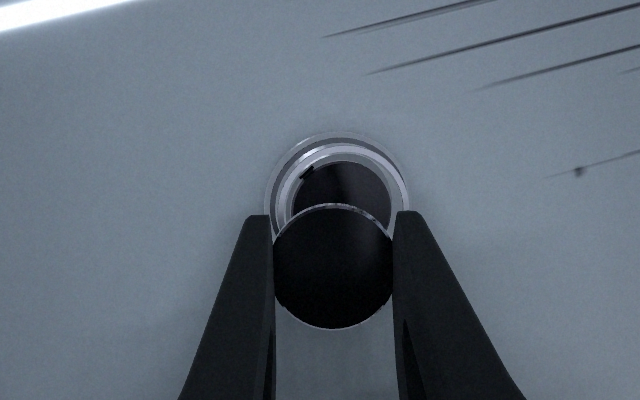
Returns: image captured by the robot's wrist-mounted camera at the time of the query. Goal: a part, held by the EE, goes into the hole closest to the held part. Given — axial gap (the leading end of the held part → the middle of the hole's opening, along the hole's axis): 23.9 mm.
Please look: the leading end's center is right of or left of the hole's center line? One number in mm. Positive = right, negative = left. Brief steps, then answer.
Leading end at [332, 264], hole at [344, 212]
Gap along the axis ≈ 23.9 mm
Pushed straight in, it lands at [313, 232]
Its miss has a component of 30.7 px left
Scale that way ≈ 5.2 px/mm
Offset = 30.7 / 5.2 = 5.9 mm
=> -5.9

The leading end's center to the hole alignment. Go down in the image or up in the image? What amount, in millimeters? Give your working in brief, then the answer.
Leading end at [332, 264], hole at [344, 212]
Gap along the axis ≈ 23.9 mm
Pushed straight in, it lands at [313, 232]
Its miss has a component of 19.3 px down in the image
Scale that way ≈ 5.15 px/mm
Offset = 19.3 / 5.15 = 3.7 mm
=> Up, 3.7 mm

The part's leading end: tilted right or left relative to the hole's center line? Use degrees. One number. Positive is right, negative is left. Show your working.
Leading end at [332, 264]
10 mm back along its center line: [335, 282]
If it were straight, that would be at [343, 281]
The difference has a component of 7.6 px left
At about 6.84 px/mm, that's 7.6 / 6.84 = 1.1 mm
Its back end leans asin(1.1 / 10) = 6° that way, so its leading end points right
=> 6

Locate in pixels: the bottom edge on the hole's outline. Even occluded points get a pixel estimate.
[343, 269]

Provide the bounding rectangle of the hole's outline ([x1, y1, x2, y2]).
[285, 154, 401, 269]

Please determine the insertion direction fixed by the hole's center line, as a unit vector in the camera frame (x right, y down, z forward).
[-0.13, -0.17, 0.98]

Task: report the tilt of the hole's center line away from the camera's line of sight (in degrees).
14°

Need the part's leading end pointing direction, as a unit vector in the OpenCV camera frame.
[-0.02, -0.18, 0.98]
